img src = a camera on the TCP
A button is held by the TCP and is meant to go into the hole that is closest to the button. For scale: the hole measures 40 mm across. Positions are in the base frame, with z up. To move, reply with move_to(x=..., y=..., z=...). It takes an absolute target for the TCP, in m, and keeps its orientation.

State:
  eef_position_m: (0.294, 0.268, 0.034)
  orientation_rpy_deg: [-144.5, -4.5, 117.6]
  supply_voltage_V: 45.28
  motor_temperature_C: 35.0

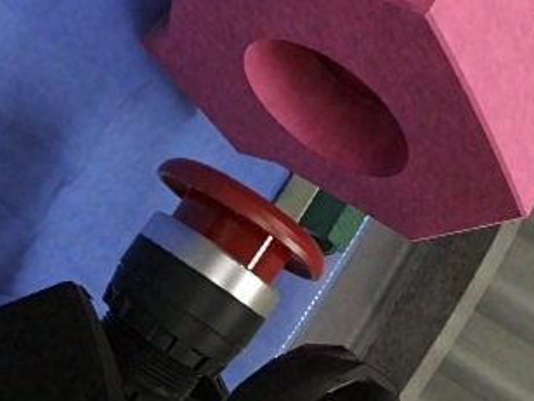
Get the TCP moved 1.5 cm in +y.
move_to(x=0.294, y=0.283, z=0.034)
